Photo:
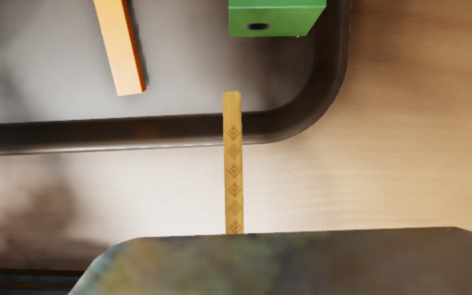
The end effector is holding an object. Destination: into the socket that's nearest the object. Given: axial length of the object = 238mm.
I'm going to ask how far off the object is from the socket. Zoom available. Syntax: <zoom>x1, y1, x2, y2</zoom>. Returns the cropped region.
<zoom>170, 0, 360, 190</zoom>
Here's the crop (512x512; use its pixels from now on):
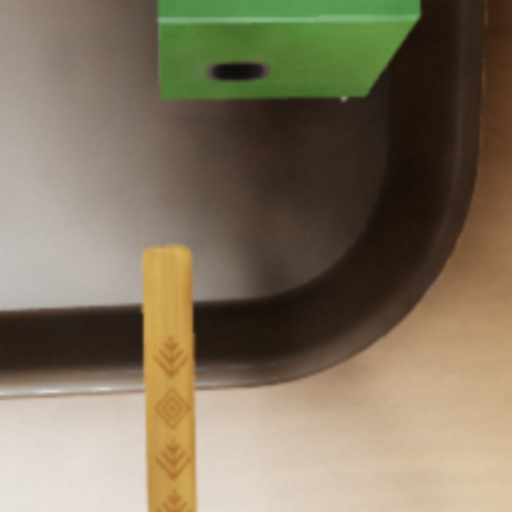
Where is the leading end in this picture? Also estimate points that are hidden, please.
(166, 247)
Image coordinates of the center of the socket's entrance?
(238, 71)
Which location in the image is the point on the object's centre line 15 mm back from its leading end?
(168, 355)
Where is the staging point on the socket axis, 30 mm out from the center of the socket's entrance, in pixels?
(240, 273)
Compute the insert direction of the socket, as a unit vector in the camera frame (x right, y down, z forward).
[-0.01, -1.00, -0.01]
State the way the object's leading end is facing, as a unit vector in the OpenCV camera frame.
[-0.02, -1.00, 0.00]
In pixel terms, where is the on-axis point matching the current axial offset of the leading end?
(240, 256)
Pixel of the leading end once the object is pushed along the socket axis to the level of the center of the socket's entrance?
(163, 49)
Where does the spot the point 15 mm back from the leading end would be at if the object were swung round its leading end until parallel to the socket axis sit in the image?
(168, 355)
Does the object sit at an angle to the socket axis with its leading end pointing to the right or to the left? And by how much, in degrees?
1 deg left
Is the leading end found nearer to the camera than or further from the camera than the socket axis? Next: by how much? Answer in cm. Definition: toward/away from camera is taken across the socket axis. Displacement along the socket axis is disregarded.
1.08 cm nearer
